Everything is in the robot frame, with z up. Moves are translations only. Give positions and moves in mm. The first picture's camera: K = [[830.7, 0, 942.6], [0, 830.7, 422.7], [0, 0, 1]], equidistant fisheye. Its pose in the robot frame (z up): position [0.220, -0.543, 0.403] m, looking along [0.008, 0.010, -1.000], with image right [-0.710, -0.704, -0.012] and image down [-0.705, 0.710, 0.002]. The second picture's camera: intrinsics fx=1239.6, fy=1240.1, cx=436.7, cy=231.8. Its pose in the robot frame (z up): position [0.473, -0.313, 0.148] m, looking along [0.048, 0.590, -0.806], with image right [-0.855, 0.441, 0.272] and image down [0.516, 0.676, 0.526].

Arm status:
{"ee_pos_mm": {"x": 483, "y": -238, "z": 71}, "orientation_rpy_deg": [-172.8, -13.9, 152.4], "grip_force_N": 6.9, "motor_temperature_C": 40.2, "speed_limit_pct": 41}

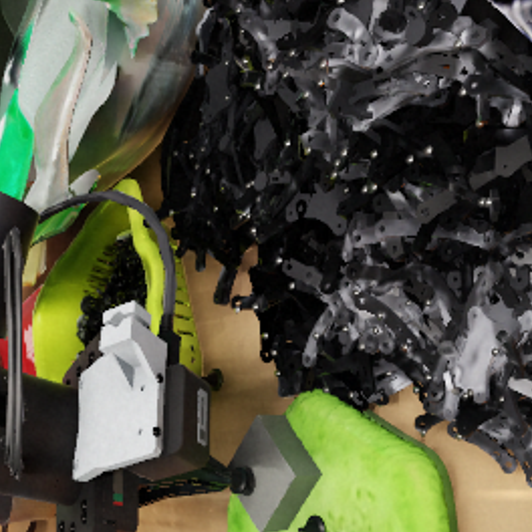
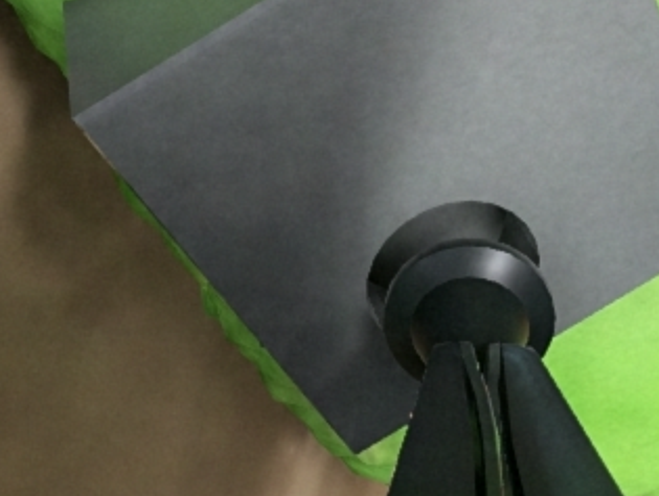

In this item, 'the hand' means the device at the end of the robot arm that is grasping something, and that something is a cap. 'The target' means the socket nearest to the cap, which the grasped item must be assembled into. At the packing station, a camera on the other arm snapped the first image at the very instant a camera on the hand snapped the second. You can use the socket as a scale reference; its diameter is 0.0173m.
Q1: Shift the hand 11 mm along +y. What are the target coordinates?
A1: {"x": 483, "y": -227, "z": 71}
